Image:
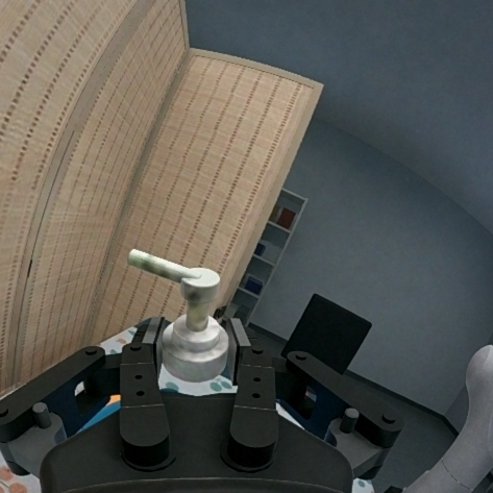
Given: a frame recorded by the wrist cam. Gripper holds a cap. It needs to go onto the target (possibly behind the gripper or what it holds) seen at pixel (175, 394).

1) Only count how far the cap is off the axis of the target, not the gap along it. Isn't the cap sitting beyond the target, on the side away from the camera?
No

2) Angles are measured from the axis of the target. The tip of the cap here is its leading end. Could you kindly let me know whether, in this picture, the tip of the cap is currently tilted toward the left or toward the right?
The tip is tilted toward the right.

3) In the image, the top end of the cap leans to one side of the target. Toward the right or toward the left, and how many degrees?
Toward the left, 15°

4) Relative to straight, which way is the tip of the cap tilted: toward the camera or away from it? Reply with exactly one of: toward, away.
away

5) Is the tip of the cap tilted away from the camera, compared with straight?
Yes
